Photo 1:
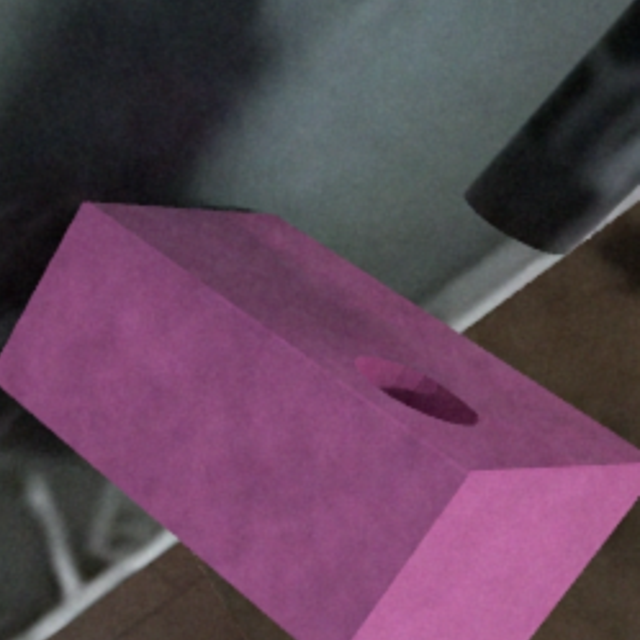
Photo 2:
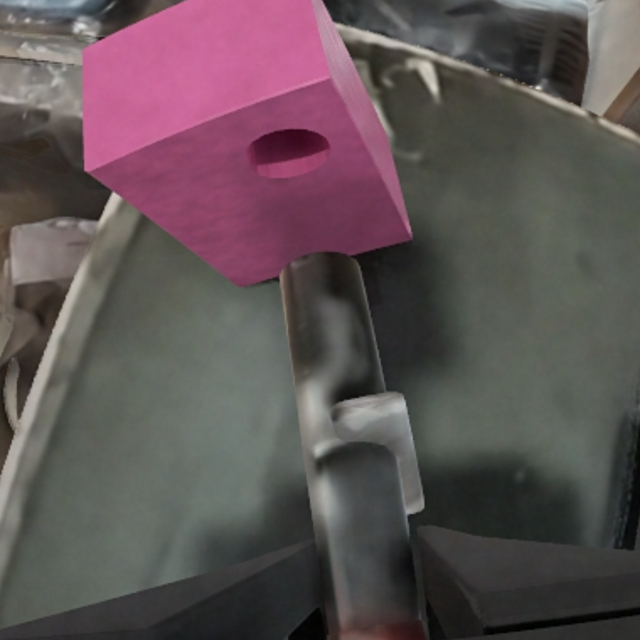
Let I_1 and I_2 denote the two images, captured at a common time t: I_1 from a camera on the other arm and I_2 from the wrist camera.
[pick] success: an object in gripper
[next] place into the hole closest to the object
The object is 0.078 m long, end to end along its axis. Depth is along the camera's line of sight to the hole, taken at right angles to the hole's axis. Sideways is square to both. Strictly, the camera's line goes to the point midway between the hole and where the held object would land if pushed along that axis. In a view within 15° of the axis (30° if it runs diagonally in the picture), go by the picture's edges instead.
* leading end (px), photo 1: (515, 222)
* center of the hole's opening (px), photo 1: (416, 390)
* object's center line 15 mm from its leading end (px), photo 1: (589, 142)
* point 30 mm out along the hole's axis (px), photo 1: (528, 224)
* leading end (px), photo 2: (319, 273)
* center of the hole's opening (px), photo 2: (287, 154)
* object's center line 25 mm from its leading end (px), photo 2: (338, 384)
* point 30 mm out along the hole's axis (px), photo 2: (309, 275)
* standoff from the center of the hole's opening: 29.8 mm
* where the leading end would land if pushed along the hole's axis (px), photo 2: (296, 153)
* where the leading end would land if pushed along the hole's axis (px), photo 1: (404, 387)
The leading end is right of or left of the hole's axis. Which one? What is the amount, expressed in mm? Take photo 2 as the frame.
2.1 mm right
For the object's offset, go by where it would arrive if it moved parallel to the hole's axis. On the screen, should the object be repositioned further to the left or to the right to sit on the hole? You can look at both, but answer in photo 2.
It should be repositioned further to the left.
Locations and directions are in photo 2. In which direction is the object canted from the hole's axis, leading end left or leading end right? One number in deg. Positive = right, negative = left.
1
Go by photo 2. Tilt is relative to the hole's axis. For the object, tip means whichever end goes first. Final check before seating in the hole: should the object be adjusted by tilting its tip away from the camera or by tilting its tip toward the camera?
It should be adjusted by tilting its tip 10° toward the camera.
